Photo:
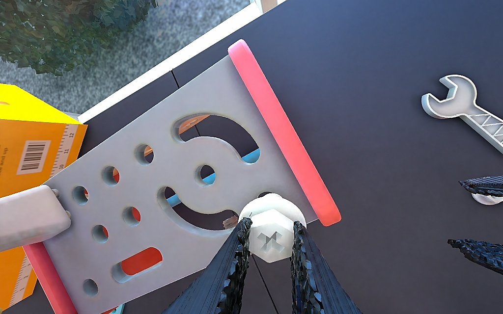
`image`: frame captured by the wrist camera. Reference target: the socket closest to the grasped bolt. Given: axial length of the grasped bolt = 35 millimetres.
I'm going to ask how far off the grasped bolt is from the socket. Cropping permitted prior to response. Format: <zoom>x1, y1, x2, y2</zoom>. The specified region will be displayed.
<zoom>200, 170, 310, 280</zoom>
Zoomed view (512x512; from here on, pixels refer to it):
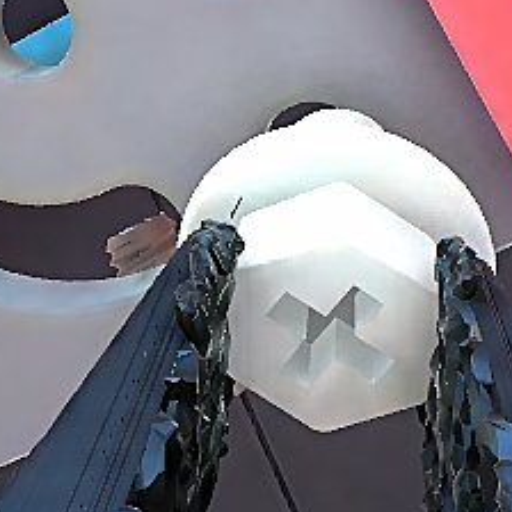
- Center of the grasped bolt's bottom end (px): (339, 150)
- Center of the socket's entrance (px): (313, 156)
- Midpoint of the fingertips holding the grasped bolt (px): (333, 275)
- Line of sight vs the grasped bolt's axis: 30 deg
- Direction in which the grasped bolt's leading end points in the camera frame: [0.13, -0.28, 0.95]
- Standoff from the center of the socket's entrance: 5 mm
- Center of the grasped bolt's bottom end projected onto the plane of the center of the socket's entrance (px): (342, 140)
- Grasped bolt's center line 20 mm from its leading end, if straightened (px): (325, 202)

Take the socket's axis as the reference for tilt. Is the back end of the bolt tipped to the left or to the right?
right

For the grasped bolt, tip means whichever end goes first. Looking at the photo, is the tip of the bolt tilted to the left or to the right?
To the left.

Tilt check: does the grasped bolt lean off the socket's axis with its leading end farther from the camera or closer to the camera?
Closer

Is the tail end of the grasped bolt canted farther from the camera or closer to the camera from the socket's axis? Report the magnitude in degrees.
11 deg farther

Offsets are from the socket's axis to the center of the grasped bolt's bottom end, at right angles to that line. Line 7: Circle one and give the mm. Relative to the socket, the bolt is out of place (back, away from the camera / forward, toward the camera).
Forward, toward the camera, 4 mm

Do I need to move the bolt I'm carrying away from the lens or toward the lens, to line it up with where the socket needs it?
I need to move it away from the lens.

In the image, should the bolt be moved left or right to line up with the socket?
Left
